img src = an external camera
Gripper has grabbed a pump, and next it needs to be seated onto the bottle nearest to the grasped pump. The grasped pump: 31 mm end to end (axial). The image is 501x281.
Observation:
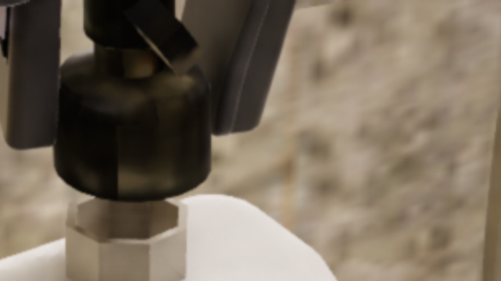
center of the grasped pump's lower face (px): x=132, y=166
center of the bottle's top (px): x=127, y=215
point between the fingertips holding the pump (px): x=118, y=91
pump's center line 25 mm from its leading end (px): x=130, y=10
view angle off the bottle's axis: 63 degrees
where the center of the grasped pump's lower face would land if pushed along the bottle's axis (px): x=131, y=220
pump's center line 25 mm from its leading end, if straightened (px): x=133, y=12

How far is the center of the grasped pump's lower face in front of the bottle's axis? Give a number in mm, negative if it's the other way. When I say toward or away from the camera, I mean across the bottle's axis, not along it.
2

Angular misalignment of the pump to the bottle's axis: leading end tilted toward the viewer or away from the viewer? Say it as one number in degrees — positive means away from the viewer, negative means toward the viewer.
-2
